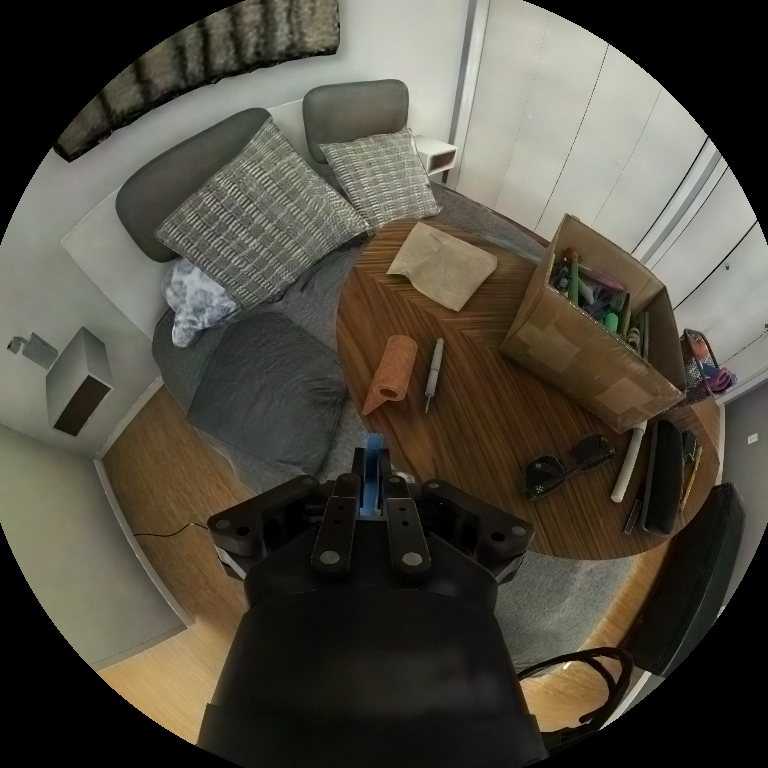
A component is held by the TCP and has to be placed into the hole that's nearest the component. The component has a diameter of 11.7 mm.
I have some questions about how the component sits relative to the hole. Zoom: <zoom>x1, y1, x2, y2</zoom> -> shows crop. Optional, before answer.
<zoom>280, 370, 440, 530</zoom>
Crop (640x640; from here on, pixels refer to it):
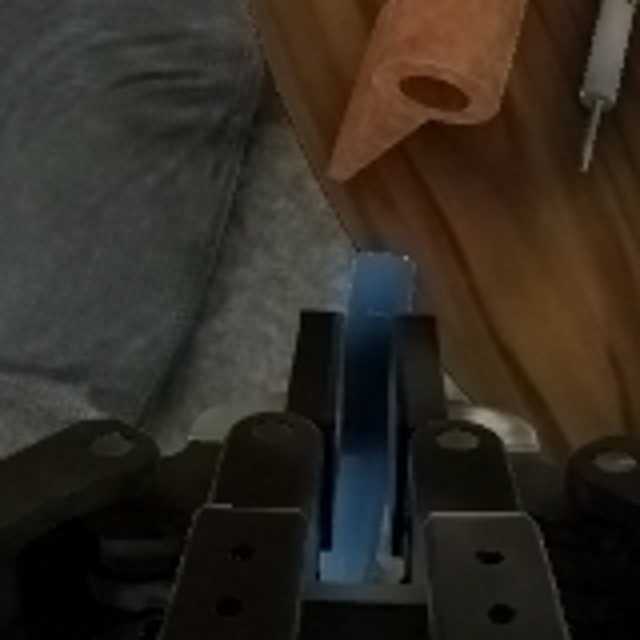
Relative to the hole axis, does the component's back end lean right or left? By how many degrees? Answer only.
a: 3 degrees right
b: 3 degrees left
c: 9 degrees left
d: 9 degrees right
d
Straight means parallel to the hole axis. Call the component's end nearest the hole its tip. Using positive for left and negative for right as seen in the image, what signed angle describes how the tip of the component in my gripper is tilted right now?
9°
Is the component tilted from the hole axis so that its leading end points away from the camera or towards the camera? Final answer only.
towards
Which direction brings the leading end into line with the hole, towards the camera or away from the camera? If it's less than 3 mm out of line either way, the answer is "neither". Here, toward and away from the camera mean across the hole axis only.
neither
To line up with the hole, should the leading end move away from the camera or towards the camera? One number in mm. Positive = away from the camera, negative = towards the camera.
0.0
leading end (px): [384, 259]
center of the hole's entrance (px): [434, 93]
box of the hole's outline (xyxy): [398, 75, 470, 111]
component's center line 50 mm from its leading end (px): [348, 555]
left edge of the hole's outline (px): [398, 83]
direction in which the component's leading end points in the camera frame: [0.11, -0.92, 0.38]
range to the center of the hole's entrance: 20.2 cm
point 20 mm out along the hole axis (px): [404, 195]
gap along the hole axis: 31.9 mm
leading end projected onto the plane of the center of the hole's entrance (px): [433, 93]
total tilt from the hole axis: 10 degrees
